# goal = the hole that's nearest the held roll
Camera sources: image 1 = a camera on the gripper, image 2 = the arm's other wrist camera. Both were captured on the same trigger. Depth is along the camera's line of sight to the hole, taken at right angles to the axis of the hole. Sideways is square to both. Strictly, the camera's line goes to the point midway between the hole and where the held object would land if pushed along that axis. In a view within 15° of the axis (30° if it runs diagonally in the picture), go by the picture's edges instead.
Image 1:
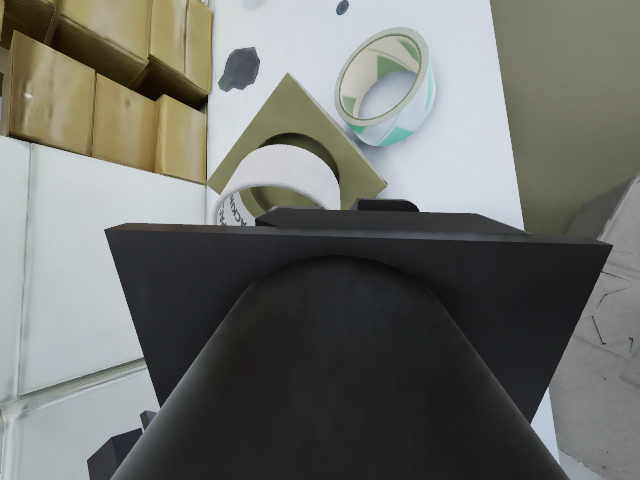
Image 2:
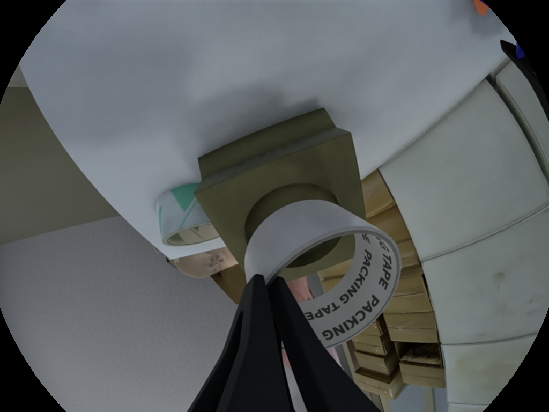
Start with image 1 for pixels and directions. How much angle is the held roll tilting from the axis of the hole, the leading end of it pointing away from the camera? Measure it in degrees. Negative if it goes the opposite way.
-12
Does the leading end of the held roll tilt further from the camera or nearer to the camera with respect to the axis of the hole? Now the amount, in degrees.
Nearer, 12°
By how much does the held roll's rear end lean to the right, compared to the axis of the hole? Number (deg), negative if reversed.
7
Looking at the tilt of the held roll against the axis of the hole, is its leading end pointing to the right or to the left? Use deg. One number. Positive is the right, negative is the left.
-7
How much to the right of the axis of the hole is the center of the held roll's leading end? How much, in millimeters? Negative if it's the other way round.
0.4
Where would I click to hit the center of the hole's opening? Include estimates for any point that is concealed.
[293, 182]
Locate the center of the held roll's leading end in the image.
[287, 196]
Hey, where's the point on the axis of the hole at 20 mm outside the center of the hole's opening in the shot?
[290, 190]
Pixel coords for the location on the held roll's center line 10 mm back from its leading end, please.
[285, 204]
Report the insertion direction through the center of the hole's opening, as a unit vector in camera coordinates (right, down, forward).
[0.05, -0.51, 0.86]
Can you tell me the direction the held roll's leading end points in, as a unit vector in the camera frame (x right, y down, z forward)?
[0.05, -0.71, 0.70]
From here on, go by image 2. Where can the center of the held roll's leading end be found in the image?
[306, 259]
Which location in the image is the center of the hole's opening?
[296, 231]
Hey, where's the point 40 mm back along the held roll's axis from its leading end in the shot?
[332, 296]
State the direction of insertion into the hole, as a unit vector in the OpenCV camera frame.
[-0.10, -0.48, 0.87]
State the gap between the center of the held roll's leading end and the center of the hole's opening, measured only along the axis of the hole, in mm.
33.6 mm
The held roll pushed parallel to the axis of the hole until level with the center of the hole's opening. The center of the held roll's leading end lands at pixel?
[297, 230]
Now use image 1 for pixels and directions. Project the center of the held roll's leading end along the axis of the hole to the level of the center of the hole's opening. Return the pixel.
[293, 183]
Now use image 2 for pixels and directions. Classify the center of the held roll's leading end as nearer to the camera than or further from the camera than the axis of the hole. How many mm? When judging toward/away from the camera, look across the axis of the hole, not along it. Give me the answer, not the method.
Nearer, 0.6 mm
